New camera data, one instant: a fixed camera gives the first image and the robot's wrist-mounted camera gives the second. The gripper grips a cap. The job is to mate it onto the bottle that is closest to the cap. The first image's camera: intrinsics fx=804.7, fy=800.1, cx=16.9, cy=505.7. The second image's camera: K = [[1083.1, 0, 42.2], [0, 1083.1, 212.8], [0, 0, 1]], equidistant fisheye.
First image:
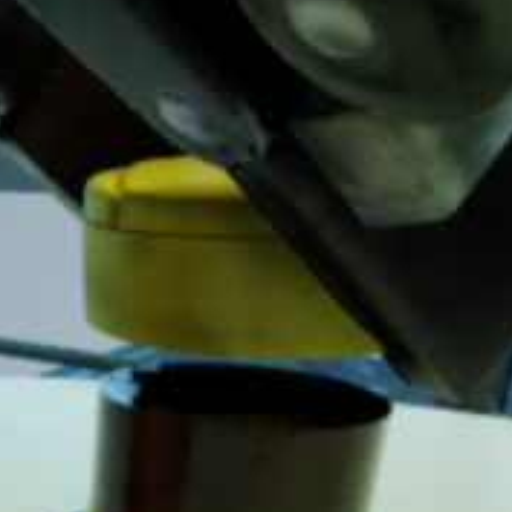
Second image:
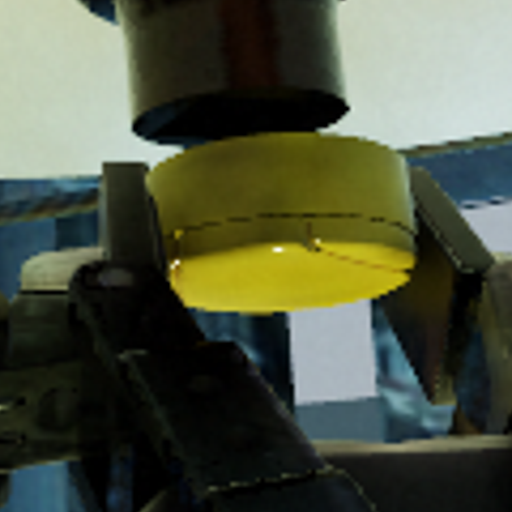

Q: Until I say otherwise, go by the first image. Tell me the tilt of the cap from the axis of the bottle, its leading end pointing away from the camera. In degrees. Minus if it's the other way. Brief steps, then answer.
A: If it were straight, the cap would be seen about 83° from end-on
It's seen about 77° from end-on
Its tail end leans 83 - 77 = 6° closer to the camera, so its leading end points farther from the camera
So: 6
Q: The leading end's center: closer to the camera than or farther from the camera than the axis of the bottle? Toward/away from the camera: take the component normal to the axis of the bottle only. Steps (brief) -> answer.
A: The first image: leading end at (251, 313), bottle at (239, 390)
The second image: leading end at (275, 177), bottle at (240, 120)
Let g be the gap along the axis, d the offset away from the first image's camera, and s the offset to the right in the first image
s ≈ 0.2 mm
In the first image it looks 9.1 mm out along the axis: 0.98 g + 0.22 d = 9.1
In the second image it looks 4.5 mm across the axis (right is positive): 0.61 d - 0.79 s = 4.5
Solving: g = 7.6 mm, d = 7.6 mm
So: Farther
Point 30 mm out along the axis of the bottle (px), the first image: (278, 97)
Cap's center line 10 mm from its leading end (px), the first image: (260, 225)
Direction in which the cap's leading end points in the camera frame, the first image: [0.03, 0.90, 0.44]
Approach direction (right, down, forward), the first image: [-0.03, 0.93, 0.37]
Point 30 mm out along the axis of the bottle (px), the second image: (258, 326)
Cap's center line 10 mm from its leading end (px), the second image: (279, 242)
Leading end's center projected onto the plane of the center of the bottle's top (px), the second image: (270, 128)
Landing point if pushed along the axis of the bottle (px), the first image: (243, 377)
